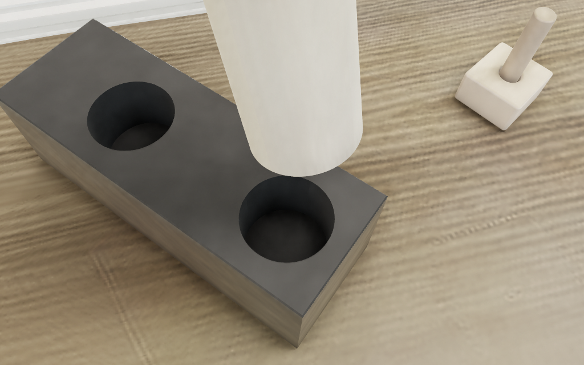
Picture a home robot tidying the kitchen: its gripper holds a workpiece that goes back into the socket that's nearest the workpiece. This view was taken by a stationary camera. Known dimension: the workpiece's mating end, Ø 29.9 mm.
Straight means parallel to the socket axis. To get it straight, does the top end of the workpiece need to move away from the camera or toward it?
Toward
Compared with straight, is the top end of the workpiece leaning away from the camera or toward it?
Away
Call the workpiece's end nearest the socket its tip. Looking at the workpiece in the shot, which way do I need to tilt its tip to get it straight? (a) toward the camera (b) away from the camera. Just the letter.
b
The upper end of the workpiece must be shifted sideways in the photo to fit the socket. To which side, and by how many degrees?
Right, 11°
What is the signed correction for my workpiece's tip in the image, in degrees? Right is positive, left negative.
-11°
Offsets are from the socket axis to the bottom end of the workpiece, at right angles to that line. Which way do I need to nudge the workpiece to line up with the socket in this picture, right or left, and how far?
Left, 3.6 mm
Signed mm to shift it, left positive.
3.6 mm
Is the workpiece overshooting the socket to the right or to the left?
right
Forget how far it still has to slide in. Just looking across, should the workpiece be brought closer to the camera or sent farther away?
closer
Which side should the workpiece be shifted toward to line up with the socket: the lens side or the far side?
the lens side
